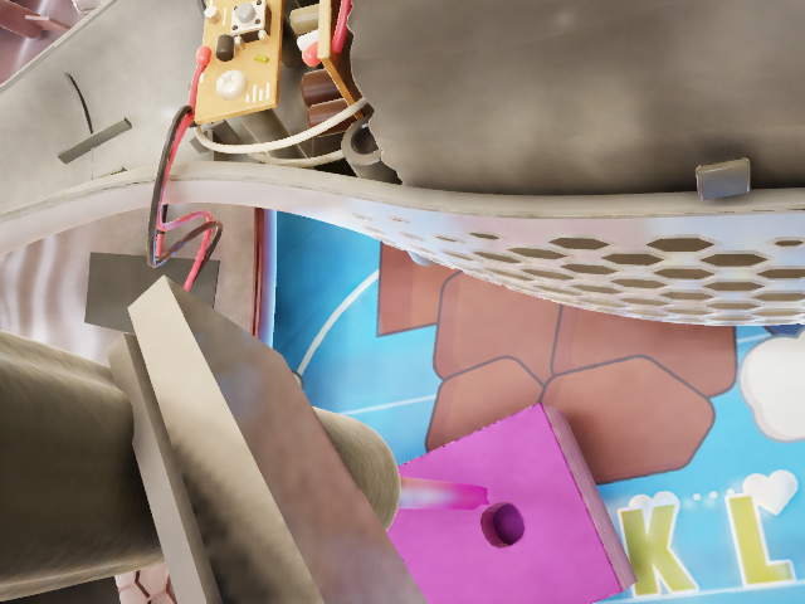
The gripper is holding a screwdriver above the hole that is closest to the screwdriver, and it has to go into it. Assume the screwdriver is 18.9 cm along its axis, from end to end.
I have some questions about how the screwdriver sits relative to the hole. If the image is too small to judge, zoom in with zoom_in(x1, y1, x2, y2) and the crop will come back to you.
zoom_in(420, 410, 580, 570)
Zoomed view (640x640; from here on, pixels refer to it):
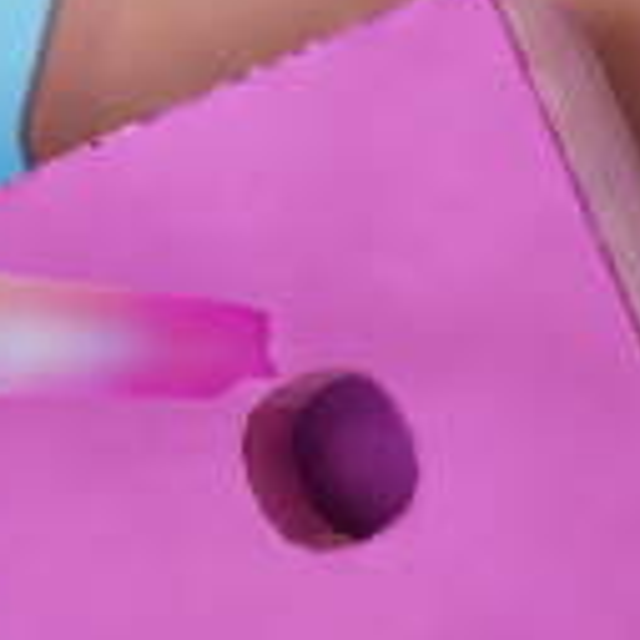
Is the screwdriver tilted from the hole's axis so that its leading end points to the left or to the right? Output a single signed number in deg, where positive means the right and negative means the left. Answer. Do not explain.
-0.3
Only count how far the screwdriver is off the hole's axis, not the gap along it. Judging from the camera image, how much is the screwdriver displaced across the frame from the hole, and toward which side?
2.5 mm toward the left
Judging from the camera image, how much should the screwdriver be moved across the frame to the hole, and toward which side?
2.5 mm toward the right
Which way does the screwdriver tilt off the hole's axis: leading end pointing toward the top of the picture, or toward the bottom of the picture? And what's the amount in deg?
0.9° down
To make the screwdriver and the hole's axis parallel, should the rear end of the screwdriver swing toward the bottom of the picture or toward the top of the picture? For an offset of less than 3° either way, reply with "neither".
neither
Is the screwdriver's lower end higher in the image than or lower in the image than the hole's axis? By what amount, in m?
0.0053 m higher
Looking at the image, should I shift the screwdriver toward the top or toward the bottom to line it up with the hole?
Shift it toward the bottom of the image.
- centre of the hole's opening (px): x=329, y=458
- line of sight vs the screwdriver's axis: 14.7°
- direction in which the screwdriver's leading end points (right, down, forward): [0.34, 0.21, 0.92]
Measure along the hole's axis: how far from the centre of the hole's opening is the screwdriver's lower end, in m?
Can't tell exactly from nearly end-on: about 0.0000 to 0.0090 m. A side view would settle it.
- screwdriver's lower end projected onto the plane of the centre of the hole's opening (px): x=279, y=351
